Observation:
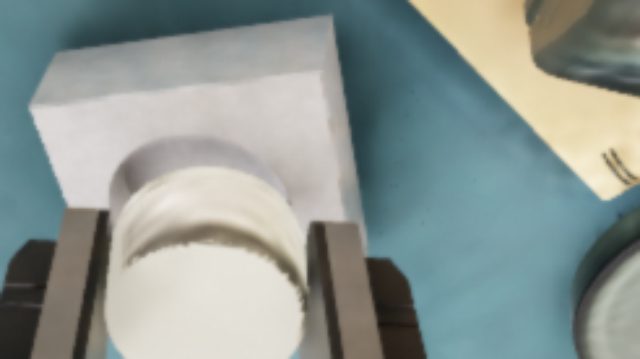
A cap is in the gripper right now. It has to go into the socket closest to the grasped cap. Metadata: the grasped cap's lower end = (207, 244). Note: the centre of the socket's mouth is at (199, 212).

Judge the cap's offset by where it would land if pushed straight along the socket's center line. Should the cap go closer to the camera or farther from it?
Farther

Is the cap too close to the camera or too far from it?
Too close

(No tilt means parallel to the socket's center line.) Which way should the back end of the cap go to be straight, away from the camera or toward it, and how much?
Away from the camera, 5 degrees.

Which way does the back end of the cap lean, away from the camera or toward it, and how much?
Toward the camera, 5 degrees.

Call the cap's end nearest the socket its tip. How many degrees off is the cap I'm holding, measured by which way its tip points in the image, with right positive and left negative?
-8°

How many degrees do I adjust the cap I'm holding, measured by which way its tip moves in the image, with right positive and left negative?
8°

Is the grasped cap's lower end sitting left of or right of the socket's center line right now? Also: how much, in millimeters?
Right, 2.7 mm

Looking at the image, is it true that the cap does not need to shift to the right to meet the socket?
Yes

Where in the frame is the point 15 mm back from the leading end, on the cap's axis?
(206, 304)

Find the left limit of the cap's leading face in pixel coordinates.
(115, 228)

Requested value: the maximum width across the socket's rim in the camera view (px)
186 px

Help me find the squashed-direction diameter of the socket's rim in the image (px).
143 px

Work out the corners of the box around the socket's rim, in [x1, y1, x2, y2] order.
[108, 134, 292, 281]

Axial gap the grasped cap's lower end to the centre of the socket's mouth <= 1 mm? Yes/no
No

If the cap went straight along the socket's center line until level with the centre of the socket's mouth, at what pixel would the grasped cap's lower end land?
(223, 179)
